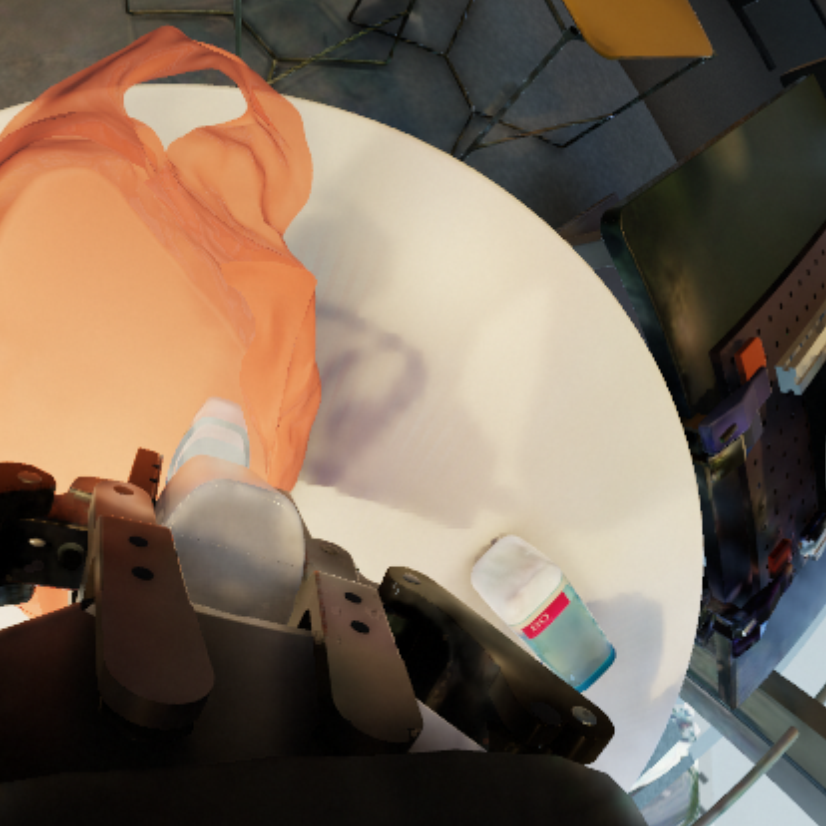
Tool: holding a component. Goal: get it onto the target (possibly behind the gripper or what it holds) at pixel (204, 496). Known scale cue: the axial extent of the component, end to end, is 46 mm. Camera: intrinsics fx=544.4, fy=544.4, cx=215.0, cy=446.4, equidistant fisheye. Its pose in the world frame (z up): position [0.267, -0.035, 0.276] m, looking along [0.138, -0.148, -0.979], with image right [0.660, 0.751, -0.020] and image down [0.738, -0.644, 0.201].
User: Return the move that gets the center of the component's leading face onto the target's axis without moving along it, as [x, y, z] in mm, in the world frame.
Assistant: [-0.6, -0.4, 0.0]
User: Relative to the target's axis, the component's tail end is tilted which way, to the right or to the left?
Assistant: right
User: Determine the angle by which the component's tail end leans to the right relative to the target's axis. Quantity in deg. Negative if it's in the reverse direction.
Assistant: 6
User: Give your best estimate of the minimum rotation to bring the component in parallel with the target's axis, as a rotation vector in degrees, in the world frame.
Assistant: [10, 1, 0]
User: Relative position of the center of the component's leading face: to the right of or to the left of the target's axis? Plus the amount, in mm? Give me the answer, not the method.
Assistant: right, 0.7 mm
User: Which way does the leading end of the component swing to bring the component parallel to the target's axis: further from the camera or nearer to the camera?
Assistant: nearer
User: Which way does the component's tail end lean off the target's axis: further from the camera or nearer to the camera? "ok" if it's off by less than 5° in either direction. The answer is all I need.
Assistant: nearer
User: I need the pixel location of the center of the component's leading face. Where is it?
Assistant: x=201, y=541
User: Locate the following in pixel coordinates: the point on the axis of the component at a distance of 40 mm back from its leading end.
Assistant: x=216, y=593
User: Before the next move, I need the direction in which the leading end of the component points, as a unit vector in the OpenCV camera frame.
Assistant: [-0.10, -0.08, 0.99]
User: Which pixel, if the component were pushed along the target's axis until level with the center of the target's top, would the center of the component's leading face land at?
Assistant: x=206, y=497
